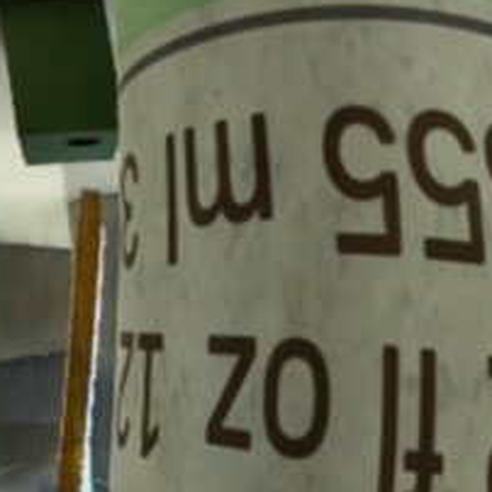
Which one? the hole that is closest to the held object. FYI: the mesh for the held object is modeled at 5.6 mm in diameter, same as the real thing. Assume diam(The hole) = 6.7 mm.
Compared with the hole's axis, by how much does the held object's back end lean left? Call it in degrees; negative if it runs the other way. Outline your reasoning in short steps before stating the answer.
Leading end at [91, 189]
50 mm back along its center line: [74, 431]
If it were straight, that would be at [111, 434]
The difference has a component of 36.6 px left
At about 4.86 px/mm, that's 36.6 / 4.86 = 7.5 mm
Its back end leans asin(7.5 / 50) = 9° that way, so its leading end points right
Final answer: 9
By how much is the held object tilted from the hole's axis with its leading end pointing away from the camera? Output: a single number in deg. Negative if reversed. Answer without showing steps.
-2
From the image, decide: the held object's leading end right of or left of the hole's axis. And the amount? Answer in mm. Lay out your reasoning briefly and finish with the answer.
Leading end at [91, 189], hole at [82, 142]
Gap along the axis ≈ 9.9 mm
Pushed straight in, it lands at [85, 142]
Its miss has a component of 2.3 px right
Scale that way ≈ 5.14 px/mm
Offset = 2.3 / 5.14 = 0.4 mm
Final answer: Right, 0.4 mm
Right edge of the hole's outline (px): [100, 141]
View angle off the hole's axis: 76°
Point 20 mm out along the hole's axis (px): [94, 238]
